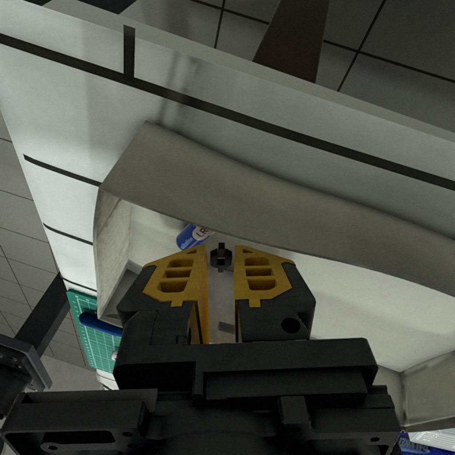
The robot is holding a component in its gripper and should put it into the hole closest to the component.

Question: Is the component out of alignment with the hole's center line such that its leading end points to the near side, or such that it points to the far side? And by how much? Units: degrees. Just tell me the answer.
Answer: Far side, 5°
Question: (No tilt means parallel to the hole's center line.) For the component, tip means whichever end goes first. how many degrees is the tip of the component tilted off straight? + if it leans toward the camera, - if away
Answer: -5°
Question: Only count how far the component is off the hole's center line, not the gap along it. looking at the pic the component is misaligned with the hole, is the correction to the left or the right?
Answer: to the right
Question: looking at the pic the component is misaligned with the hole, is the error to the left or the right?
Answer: to the left
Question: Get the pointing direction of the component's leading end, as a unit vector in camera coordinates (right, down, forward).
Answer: [-0.04, 0.59, 0.81]
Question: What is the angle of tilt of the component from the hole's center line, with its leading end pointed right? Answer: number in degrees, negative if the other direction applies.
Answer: 0
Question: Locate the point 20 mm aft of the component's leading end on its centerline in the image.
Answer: [221, 249]
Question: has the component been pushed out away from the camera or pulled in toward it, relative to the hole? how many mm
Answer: pushed out away from the camera, 19.3 mm
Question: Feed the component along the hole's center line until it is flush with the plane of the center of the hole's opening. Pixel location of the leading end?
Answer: [218, 297]
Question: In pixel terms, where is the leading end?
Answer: [220, 269]
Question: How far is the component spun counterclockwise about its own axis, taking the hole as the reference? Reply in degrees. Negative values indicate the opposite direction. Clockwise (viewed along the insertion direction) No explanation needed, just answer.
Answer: 16
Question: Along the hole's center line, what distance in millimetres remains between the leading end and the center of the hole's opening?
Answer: 29.5 mm
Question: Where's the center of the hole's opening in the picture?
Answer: [228, 328]
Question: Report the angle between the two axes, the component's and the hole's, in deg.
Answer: 5°
